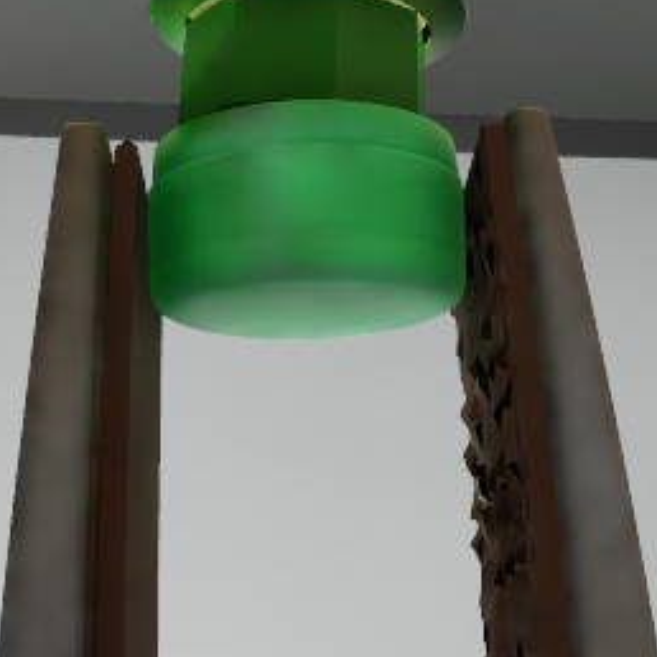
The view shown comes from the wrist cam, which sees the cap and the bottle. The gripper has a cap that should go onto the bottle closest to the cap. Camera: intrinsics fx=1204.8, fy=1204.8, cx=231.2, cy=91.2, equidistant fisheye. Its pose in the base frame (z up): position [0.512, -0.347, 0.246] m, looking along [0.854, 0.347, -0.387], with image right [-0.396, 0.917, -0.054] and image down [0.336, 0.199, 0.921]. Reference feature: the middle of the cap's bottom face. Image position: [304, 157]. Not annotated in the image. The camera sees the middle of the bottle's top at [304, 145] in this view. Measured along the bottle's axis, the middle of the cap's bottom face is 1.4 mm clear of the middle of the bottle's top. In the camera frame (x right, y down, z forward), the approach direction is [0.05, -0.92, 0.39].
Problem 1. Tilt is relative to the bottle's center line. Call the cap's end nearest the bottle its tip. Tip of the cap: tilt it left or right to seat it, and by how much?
Right by 4°

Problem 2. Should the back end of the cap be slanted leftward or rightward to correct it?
It should be slanted leftward.

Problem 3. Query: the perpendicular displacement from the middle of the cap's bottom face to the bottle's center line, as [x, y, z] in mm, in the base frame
[0.4, 0.2, 0.0]

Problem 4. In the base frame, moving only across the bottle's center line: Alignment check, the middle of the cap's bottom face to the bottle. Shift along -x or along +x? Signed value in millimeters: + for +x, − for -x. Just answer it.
0.4

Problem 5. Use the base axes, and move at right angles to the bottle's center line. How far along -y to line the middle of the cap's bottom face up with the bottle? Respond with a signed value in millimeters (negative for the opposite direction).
-0.2

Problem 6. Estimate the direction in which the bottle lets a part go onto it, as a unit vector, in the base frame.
[0.00, 0.00, -1.00]

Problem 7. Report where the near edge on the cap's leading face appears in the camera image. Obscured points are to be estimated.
[306, 99]

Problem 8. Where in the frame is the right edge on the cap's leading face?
[454, 153]

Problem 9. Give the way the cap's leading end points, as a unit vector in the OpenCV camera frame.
[-0.01, -0.92, 0.39]

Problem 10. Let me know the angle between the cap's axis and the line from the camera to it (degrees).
70 degrees

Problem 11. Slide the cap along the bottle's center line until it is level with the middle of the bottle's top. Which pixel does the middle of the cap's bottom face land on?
[304, 143]
